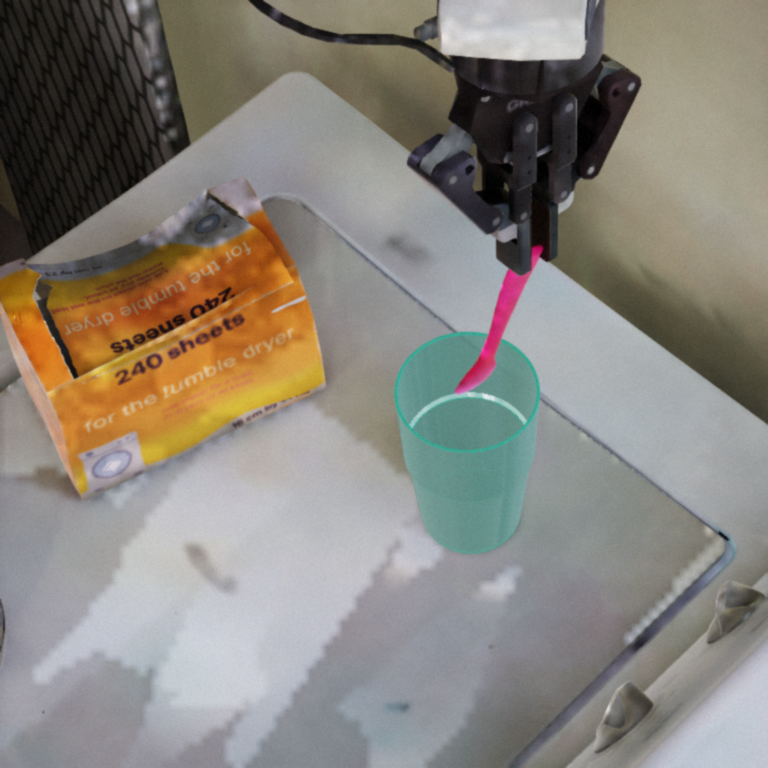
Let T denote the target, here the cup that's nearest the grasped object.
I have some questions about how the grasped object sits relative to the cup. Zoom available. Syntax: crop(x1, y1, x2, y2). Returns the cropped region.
crop(320, 280, 610, 570)
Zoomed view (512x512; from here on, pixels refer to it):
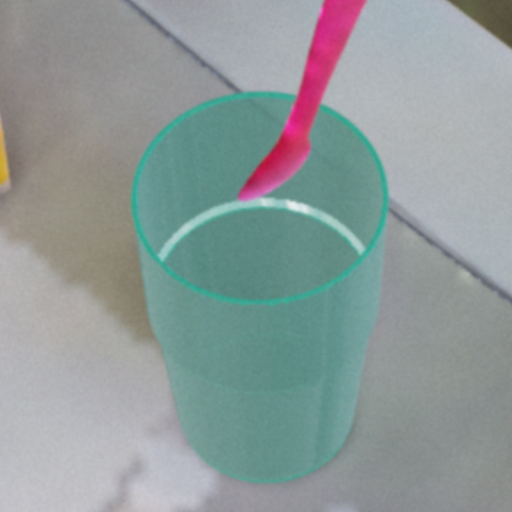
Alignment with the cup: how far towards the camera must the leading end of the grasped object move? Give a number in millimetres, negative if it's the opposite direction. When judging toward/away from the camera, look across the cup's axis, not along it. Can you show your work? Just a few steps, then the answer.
Lower end at (259, 193), cup at (259, 195)
Gap along the axis ≈ 1.0 mm
Pushed straight in, it lands at (259, 195)
Its miss has a component of 0.1 px closer to the camera
Scale that way ≈ 2.48 px/mm
Offset = 0.1 / 2.48 = 0.0 mm
So: 0.0
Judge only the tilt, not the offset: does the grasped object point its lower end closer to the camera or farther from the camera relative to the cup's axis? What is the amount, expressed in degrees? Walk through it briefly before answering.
Lower end at (259, 193)
50 mm back along its center line: (291, 125)
If it were straight, that would be at (256, 107)
The difference has a component of 16.1 px closer to the camera
At about 2.53 px/mm, that's 16.1 / 2.53 = 6.4 mm
Its tail end leans asin(6.4 / 50) = 7° that way, so its lower end points farther from the camera
So: farther, 7°
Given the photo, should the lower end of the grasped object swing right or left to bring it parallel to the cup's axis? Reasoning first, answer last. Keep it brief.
Lower end at (259, 193)
50 mm back along its center line: (291, 125)
If it were straight, that would be at (256, 107)
The difference has a component of 34.3 px right
At about 3.1 px/mm, that's 34.3 / 3.1 = 11.1 mm
Its tail end leans asin(11.1 / 50) = 13° that way, so its lower end points left
So: right
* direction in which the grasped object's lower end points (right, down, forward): [-0.17, 0.44, 0.88]
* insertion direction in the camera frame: [0.06, 0.56, 0.83]
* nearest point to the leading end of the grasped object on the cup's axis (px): (259, 193)
